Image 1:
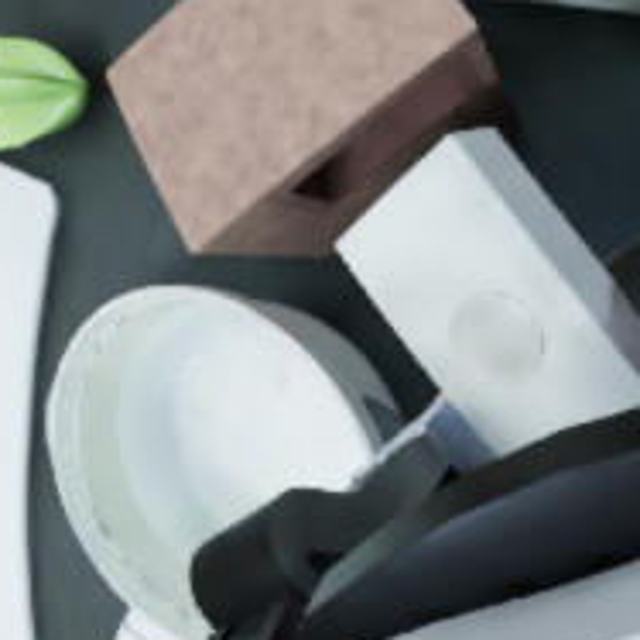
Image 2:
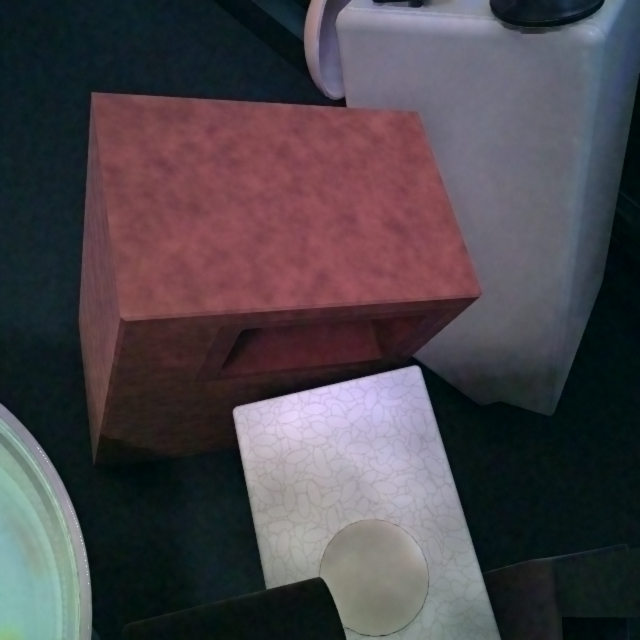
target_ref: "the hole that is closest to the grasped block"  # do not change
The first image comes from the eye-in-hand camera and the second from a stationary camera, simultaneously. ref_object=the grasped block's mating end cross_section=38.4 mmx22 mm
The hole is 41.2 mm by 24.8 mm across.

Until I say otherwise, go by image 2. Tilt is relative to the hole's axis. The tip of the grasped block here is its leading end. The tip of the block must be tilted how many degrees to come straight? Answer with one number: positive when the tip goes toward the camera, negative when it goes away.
-2°
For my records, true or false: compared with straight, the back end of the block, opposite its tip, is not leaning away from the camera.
False
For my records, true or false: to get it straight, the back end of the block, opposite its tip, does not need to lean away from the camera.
True
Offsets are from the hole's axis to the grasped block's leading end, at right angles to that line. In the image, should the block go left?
No
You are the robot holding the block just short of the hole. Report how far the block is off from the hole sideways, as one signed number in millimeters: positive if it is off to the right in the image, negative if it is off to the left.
-1.4 mm
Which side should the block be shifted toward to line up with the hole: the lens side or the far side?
the lens side
